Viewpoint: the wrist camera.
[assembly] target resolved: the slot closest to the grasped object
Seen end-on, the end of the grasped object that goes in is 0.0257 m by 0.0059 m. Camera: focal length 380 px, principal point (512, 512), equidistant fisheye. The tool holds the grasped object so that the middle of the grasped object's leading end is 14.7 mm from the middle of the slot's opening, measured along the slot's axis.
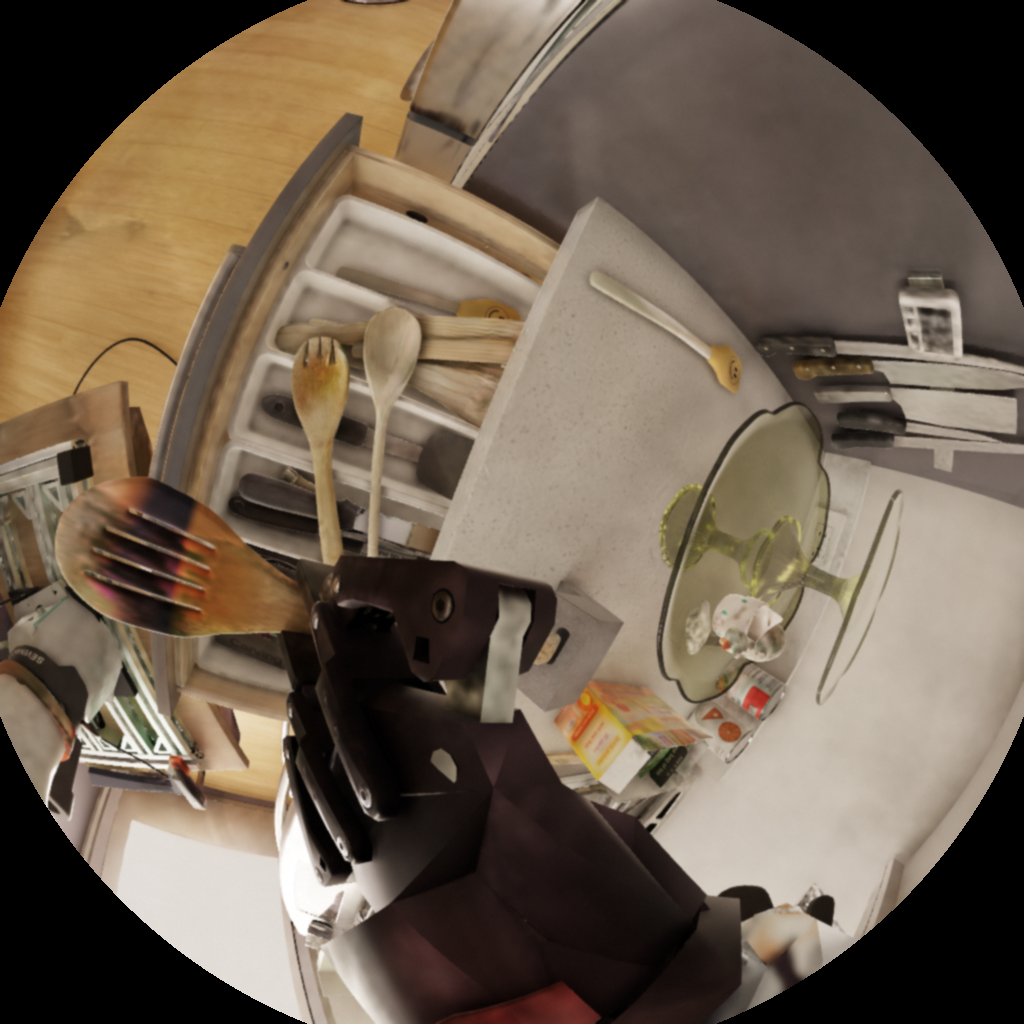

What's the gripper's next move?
Swing the grasped object's rear end 4 deg toward the bottom of the picture and 6 deg nearer to the camera, pivoting on its leading end. Move the grasped object 0.0022 m toward the top of the picture and 0.0075 m further from the camera. Then slide it straight in.
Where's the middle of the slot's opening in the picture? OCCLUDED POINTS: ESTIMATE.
(555, 646)
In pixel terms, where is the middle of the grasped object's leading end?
(554, 649)
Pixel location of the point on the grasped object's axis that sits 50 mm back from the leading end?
(504, 644)
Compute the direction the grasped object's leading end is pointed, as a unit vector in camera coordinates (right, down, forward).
[0.68, 0.32, 0.66]
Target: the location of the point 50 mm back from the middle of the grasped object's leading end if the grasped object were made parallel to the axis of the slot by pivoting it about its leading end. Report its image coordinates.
(511, 650)
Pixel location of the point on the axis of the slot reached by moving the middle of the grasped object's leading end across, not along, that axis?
(545, 646)
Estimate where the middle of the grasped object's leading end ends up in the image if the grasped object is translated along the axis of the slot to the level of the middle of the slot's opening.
(564, 648)
